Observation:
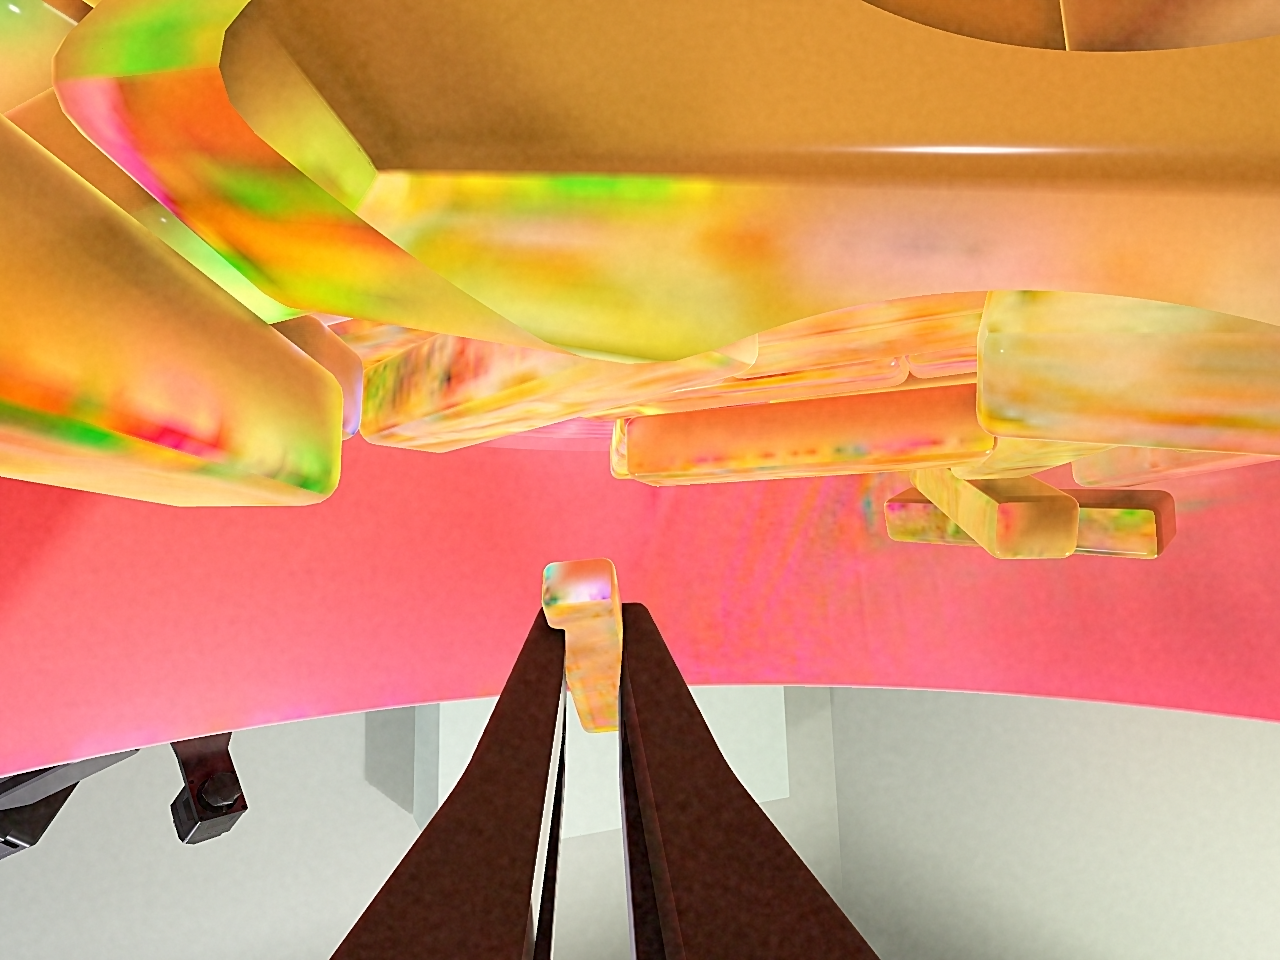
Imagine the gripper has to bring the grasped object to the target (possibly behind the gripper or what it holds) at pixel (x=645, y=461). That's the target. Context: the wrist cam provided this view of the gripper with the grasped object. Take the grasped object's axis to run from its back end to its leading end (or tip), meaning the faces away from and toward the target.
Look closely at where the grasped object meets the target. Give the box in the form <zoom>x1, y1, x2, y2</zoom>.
<zoom>320, 350, 800, 830</zoom>
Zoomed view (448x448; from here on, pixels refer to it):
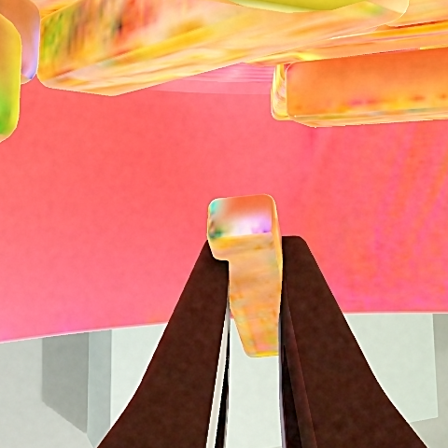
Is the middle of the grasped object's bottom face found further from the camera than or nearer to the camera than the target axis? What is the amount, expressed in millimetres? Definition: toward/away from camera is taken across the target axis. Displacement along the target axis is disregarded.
nearer, 0.3 mm
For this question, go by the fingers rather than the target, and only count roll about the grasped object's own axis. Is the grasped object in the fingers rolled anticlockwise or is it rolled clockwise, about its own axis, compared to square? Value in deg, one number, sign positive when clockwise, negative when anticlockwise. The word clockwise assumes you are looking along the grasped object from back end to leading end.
-9
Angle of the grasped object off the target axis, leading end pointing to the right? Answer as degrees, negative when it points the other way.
-1
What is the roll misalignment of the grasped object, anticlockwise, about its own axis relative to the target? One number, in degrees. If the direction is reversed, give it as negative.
+8
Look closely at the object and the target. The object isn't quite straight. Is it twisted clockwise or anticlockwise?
anticlockwise
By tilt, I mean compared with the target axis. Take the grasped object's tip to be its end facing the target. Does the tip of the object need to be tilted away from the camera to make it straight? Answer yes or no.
no
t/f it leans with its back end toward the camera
true
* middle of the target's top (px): (303, 104)
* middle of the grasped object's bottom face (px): (257, 263)
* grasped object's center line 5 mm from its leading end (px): (258, 292)
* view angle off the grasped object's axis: 58°
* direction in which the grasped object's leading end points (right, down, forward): [-0.06, -0.72, 0.69]
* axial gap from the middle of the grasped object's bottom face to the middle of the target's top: 25.1 mm
